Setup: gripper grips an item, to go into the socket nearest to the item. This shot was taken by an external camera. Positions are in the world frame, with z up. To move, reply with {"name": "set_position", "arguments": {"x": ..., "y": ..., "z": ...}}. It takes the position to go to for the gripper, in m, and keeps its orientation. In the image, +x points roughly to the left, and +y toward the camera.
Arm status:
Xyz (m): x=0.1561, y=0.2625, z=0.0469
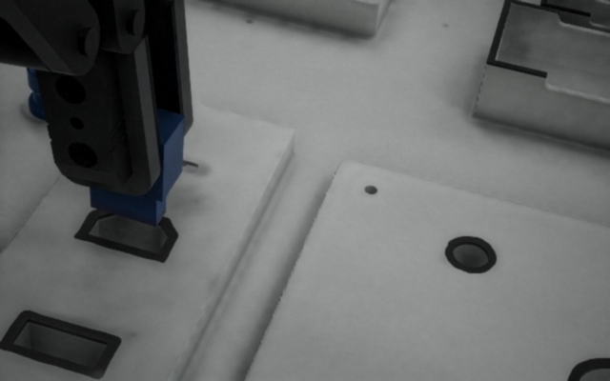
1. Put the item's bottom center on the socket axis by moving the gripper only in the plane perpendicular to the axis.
{"name": "set_position", "arguments": {"x": 0.1560, "y": 0.2622, "z": 0.0469}}
